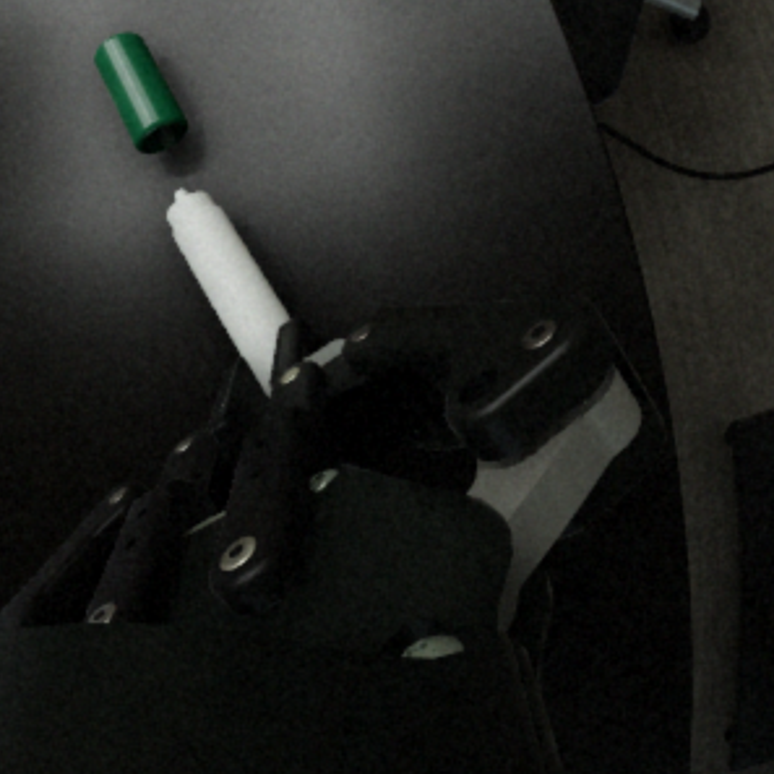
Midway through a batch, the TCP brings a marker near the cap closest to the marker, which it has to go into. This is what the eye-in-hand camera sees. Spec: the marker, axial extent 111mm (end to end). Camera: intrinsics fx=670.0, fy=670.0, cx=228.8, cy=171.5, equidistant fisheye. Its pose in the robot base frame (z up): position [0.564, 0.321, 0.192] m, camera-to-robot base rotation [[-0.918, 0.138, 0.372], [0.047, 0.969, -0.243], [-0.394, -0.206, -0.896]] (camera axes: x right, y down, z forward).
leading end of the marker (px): [178, 190]
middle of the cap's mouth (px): [163, 138]
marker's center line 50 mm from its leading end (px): [258, 324]
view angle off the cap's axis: 63°
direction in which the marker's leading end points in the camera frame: [-0.48, -0.74, 0.48]
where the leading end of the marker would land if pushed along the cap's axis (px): [154, 143]
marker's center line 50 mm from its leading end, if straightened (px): [252, 333]
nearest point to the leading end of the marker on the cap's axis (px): [188, 185]

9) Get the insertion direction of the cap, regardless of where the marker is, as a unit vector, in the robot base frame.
[0.44, -0.90, 0.01]

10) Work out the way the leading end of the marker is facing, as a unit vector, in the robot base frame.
[0.52, -0.85, -0.09]

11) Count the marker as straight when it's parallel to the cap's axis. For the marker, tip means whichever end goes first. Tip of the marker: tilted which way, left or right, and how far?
3° to the left

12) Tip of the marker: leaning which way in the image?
Left

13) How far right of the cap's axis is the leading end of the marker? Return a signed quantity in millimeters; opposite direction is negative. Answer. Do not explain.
-3.3

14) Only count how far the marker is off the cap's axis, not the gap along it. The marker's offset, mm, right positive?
-3.3 mm

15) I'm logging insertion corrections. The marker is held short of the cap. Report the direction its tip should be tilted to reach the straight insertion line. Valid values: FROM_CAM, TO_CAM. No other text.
TO_CAM

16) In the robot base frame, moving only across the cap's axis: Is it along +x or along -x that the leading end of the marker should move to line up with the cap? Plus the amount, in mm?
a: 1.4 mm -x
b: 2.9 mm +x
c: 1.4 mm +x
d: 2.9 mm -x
d
